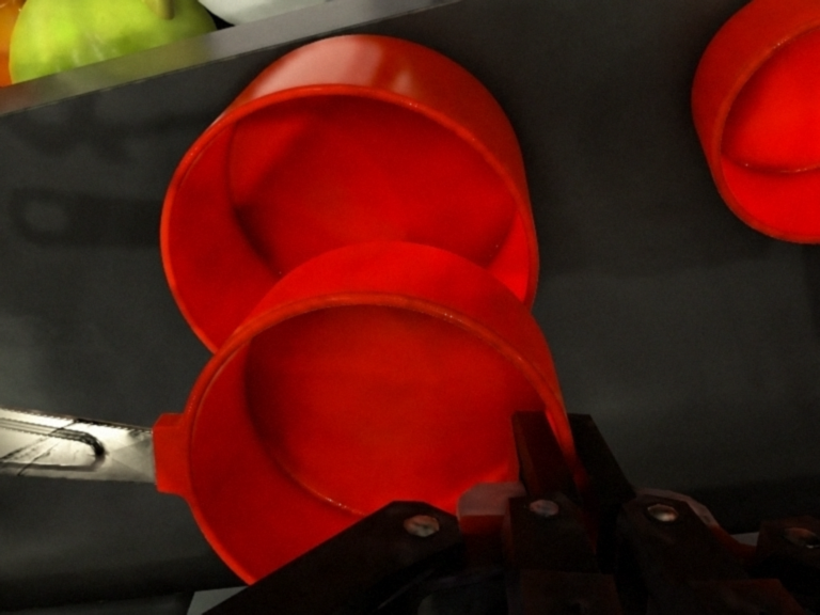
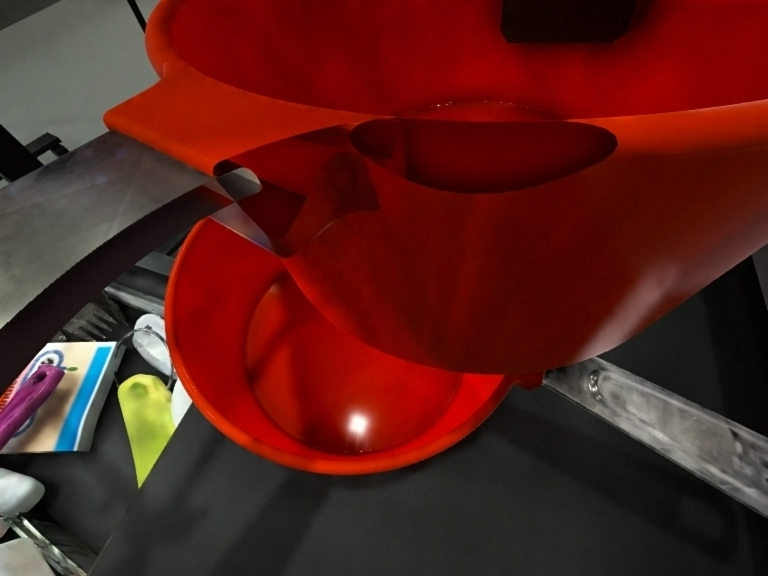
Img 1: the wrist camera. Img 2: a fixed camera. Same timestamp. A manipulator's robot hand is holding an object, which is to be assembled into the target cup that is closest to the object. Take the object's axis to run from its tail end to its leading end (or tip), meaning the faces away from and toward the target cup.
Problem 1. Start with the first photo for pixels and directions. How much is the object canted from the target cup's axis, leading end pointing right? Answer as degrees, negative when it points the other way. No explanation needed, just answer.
3
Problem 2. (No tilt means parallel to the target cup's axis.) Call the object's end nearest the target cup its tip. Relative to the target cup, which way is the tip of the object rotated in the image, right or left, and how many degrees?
Right, 3 degrees
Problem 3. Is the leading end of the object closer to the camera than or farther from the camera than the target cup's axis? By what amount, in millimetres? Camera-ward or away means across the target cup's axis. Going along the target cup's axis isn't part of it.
13 mm farther
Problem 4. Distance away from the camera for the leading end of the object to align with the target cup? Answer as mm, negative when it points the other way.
-13
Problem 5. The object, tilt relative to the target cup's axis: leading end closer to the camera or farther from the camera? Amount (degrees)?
10° farther
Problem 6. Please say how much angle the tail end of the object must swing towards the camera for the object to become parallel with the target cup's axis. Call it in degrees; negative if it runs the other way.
-10
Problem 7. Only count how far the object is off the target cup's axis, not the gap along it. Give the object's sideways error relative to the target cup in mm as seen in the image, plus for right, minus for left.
+16 mm
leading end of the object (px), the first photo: (394, 391)
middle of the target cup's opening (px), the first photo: (346, 270)
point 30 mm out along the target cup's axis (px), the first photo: (325, 346)
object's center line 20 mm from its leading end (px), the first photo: (383, 438)
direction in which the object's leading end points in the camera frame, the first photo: [0.09, -0.38, 0.92]
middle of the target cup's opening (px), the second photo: (356, 269)
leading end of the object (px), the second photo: (464, 199)
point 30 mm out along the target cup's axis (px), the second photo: (353, 173)
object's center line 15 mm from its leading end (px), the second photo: (474, 122)
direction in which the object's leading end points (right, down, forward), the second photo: [0.10, 0.57, 0.82]
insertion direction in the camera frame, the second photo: [-0.06, 0.49, 0.87]
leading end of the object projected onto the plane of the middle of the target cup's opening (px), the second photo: (439, 265)
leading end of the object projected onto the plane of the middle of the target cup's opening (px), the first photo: (404, 331)
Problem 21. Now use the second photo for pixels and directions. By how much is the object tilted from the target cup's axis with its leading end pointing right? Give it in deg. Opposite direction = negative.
10
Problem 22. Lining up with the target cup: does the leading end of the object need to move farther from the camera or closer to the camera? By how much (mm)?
6 mm closer
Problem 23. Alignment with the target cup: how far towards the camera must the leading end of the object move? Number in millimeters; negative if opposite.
6
